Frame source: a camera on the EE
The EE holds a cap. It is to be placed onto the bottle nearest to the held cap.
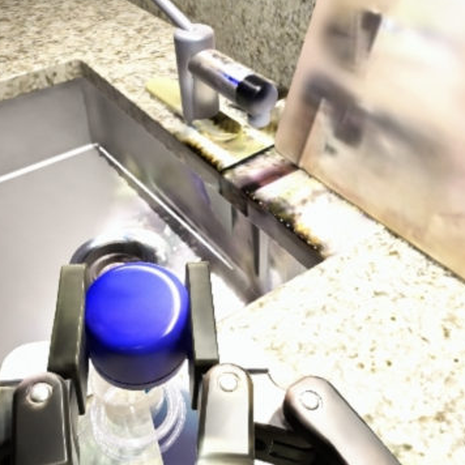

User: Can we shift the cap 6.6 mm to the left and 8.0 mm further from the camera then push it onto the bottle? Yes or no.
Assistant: No. Swing the cap's back end 3 deg to the left and 10 deg further from the camera, pivoting on its bottom. Then make that move, and guide it straight on.

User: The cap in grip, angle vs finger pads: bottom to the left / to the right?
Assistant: right
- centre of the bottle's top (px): (126, 374)
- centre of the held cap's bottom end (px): (140, 342)
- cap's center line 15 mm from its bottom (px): (137, 317)
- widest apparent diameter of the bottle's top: 76 px
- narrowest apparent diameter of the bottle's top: 61 px
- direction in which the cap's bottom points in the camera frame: [-0.06, 0.67, 0.74]

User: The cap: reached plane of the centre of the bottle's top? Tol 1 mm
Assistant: no
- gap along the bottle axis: 24.3 mm
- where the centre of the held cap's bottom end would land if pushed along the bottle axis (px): (150, 387)
